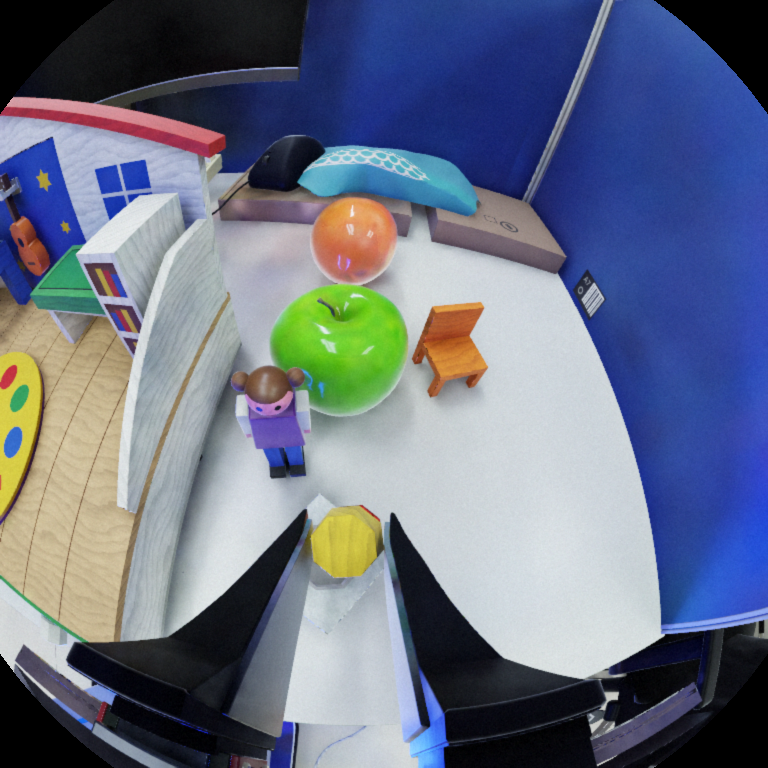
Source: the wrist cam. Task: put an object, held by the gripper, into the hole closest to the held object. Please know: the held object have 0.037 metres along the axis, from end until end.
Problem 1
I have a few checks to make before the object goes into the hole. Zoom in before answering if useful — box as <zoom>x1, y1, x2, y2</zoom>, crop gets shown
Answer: <zoom>250, 470, 440, 660</zoom>
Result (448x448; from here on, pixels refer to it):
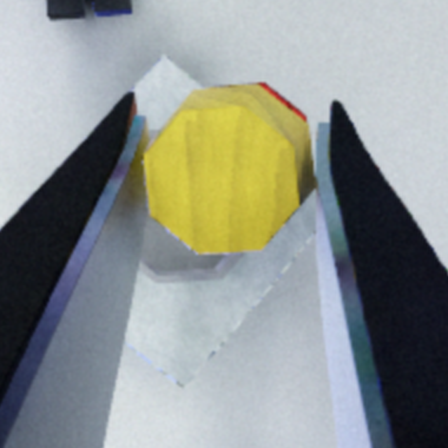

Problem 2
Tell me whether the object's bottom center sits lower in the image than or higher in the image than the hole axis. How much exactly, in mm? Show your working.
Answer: Bottom at (245, 146), hole at (181, 205)
Gap along the axis ≈ 20.6 mm
Pushed straight in, it lands at (236, 158)
Its miss has a component of 49.2 px toward the top of the picture
Scale that way ≈ 5.08 px/mm
Offset = 49.2 / 5.08 = 9.7 mm
Answer: 9.7 mm higher

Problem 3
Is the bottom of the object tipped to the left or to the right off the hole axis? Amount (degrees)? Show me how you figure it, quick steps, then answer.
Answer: Bottom at (245, 146)
30 mm back along its center line: (226, 173)
If it were straight, that would be at (265, 118)
The difference has a component of 36.3 px to the left
At about 7.82 px/mm, that's 36.3 / 7.82 = 4.6 mm
Its rear end leans asin(4.6 / 30) = 9° that way, so its bottom points to the right
Answer: 9 deg right

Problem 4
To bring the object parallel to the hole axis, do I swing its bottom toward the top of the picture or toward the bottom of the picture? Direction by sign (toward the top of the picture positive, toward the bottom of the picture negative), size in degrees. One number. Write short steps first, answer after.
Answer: Bottom at (245, 146)
30 mm back along its center line: (226, 173)
If it were straight, that would be at (265, 118)
The difference has a component of 55.1 px toward the bottom of the picture
At about 7.52 px/mm, that's 55.1 / 7.52 = 7.3 mm
Its rear end leans asin(7.3 / 30) = 14° that way, so its bottom points toward the top of the picture
Answer: -14

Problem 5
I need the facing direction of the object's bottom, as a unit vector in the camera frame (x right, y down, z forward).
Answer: [-0.01, 0.33, 0.94]

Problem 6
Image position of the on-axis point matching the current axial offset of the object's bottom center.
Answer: (181, 199)

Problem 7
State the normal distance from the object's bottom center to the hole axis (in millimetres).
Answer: 14.0
